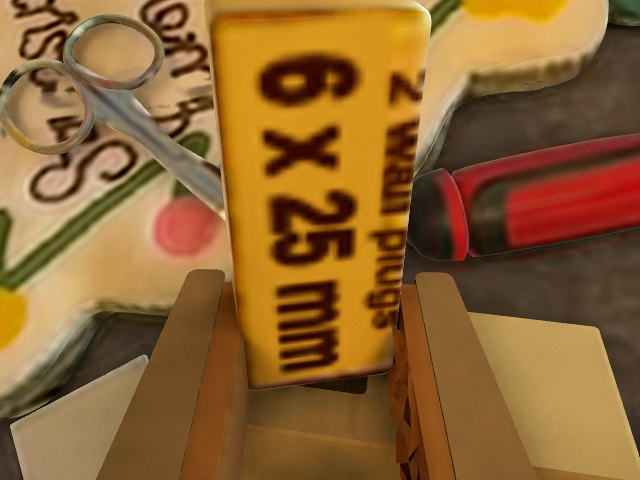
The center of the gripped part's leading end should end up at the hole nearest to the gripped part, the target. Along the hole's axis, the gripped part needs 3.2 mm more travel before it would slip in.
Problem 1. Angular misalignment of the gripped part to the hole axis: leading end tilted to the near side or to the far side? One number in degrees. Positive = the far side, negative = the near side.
0
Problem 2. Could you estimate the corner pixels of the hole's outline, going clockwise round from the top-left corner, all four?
(233, 324), (372, 342), (366, 395), (213, 374)
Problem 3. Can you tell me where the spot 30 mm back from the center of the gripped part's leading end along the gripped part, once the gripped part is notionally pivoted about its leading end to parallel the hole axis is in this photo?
(317, 133)
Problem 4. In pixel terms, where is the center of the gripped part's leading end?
(314, 362)
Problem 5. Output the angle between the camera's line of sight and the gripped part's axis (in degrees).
42°
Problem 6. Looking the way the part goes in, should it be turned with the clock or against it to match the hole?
With it
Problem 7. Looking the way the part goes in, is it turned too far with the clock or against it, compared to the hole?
Against it
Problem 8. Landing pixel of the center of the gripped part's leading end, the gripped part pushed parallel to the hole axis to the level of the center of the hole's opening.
(314, 380)
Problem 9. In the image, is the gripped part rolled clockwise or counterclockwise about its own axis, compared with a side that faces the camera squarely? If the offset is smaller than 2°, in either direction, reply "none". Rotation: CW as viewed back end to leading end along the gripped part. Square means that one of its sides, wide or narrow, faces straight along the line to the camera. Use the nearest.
counterclockwise
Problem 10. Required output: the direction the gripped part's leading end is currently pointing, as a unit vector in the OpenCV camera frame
[-0.02, 0.81, 0.59]
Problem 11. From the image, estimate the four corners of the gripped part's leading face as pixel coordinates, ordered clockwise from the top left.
(238, 349), (376, 331), (393, 375), (243, 396)
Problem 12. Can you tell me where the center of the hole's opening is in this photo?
(295, 357)
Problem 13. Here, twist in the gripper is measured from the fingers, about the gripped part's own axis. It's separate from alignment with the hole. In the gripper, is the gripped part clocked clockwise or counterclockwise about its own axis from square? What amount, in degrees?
counterclockwise, 11°
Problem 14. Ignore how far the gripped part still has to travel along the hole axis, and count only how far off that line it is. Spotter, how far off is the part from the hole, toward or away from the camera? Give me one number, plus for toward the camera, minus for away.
+3.7 mm
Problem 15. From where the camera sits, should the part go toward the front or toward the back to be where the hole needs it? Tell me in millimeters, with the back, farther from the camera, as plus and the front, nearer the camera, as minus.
+3.7 mm
